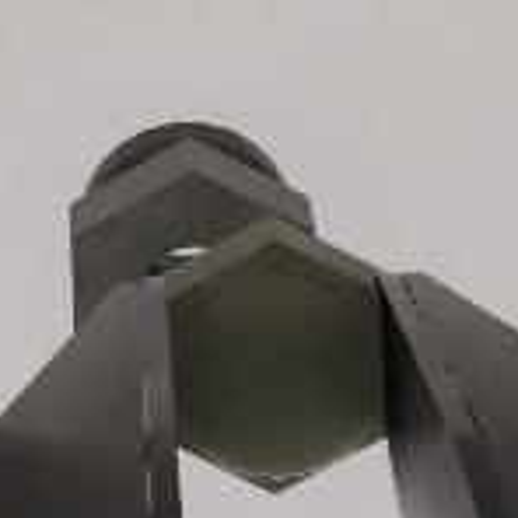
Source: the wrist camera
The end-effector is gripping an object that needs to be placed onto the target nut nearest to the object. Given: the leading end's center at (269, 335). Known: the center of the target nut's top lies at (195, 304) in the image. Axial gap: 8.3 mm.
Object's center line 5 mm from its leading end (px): (277, 378)
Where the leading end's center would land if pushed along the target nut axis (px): (258, 268)
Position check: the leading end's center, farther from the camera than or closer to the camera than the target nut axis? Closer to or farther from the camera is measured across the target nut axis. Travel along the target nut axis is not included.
Closer
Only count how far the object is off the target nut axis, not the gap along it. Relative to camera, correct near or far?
Far
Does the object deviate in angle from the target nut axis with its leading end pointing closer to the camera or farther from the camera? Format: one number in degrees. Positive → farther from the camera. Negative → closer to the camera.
0
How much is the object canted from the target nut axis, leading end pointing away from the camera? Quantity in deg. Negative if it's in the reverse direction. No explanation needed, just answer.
0
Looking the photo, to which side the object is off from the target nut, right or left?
Right
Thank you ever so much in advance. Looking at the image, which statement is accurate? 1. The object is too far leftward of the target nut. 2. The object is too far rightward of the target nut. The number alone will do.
2
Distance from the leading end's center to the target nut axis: 4.2 mm
